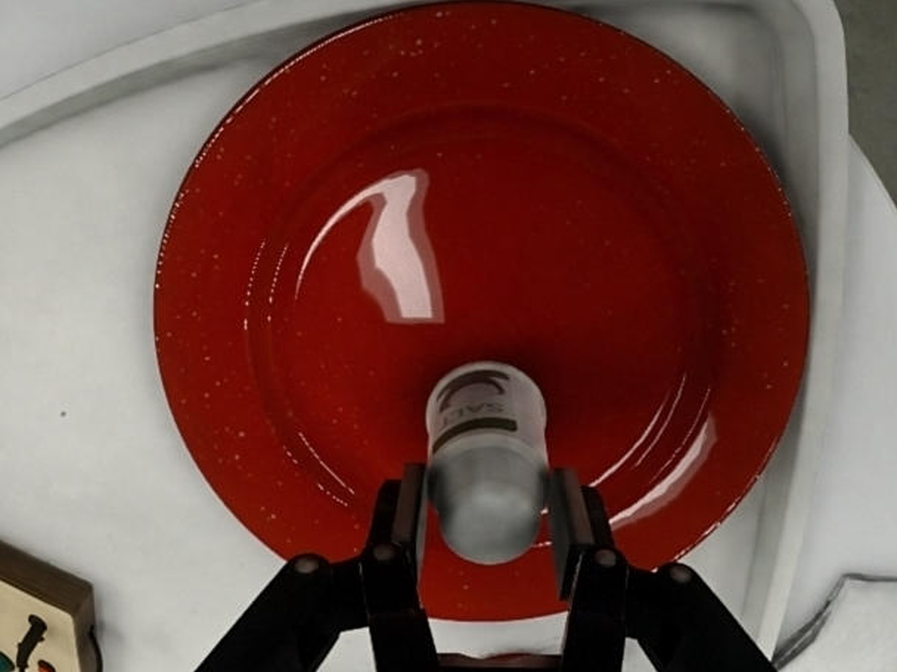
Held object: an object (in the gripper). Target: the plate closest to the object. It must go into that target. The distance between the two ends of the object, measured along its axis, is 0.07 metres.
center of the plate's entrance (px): (478, 351)
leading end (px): (486, 416)
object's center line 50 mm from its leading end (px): (489, 491)
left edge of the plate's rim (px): (220, 358)
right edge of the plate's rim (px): (738, 351)
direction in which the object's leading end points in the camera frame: [0.02, -0.46, 0.89]
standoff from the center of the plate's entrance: 6.7 mm
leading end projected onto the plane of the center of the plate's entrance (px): (485, 408)
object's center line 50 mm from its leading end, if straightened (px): (487, 491)
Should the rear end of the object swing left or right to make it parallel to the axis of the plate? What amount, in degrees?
left, 1°
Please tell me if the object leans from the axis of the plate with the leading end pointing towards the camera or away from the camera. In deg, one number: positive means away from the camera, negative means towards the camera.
0
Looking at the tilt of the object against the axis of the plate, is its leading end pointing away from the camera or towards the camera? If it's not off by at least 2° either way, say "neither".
neither
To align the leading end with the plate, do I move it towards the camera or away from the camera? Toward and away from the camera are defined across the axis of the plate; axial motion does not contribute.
towards
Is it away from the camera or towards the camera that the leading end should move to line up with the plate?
towards
